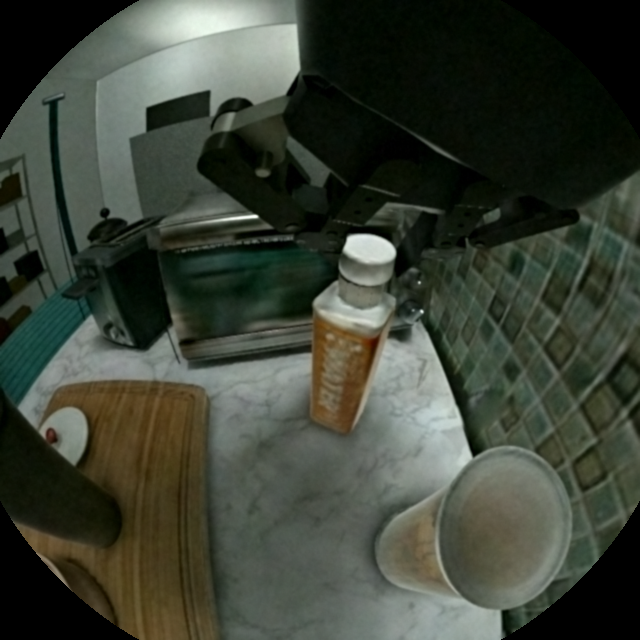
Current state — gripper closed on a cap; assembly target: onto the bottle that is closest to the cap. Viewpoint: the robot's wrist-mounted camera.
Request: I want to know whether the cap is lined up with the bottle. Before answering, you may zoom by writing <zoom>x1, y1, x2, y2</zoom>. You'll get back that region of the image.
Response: <zoom>310, 210, 410, 310</zoom>
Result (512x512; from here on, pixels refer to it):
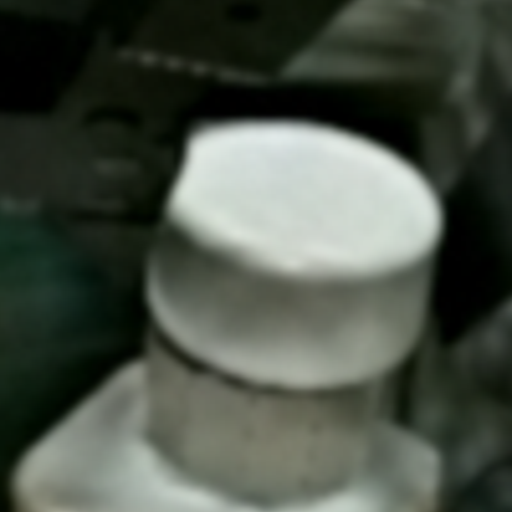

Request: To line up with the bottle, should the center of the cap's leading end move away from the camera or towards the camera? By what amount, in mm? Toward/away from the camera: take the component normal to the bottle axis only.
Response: Towards, 2 mm

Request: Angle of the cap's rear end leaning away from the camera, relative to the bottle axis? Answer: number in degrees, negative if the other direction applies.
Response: -11

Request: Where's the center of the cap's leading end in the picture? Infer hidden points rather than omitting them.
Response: [285, 303]

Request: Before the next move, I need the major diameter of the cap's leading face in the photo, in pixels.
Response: 275 px

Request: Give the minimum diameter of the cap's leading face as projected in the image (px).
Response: 160 px

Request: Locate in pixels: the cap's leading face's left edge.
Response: [147, 281]

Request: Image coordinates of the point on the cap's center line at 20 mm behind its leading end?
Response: [302, 192]

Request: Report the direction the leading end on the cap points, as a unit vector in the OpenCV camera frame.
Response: [-0.02, 0.67, 0.74]

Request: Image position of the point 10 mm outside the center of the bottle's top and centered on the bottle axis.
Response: [277, 277]

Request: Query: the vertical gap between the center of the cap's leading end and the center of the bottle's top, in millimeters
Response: 5 mm

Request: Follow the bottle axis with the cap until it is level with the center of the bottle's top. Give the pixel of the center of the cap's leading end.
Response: [280, 333]

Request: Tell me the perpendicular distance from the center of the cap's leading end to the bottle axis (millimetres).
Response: 2 mm
